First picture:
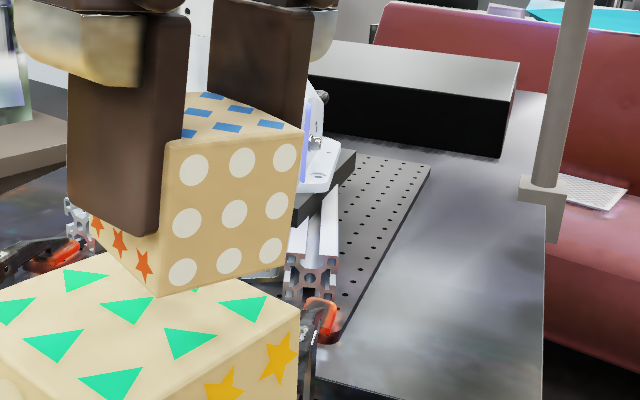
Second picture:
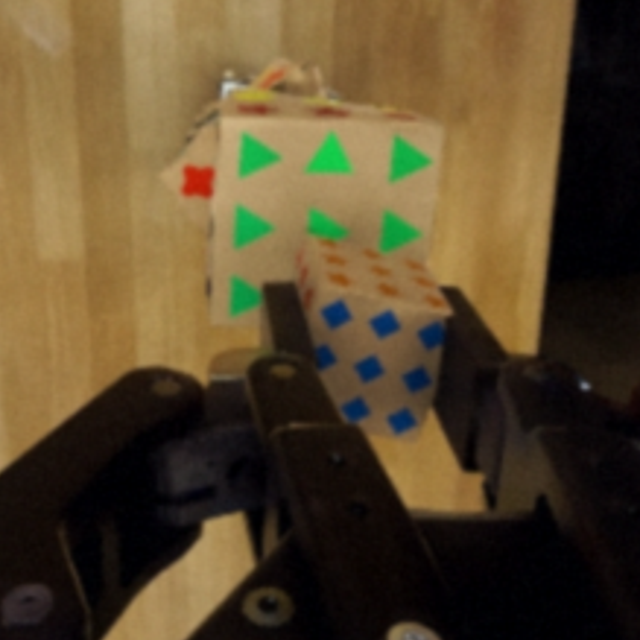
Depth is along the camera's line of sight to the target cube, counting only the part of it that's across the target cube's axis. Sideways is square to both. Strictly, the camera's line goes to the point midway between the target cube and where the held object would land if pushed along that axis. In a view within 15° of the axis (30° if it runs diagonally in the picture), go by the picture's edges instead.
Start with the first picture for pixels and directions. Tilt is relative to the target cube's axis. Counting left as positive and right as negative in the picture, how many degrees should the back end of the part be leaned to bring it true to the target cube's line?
4°
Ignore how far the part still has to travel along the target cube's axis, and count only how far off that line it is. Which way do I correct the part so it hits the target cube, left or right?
left
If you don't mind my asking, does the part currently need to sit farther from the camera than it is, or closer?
farther
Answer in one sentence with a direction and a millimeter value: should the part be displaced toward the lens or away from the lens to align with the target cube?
It should be displaced 7.1 mm away from the lens.
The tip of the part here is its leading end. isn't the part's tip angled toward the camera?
no
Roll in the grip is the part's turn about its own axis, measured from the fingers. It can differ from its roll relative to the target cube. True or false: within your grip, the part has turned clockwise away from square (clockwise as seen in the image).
True
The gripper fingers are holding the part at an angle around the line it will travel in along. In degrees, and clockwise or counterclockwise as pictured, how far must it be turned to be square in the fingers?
13 degrees, counterclockwise
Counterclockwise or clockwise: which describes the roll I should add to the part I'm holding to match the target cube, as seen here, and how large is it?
Counterclockwise, 12°.
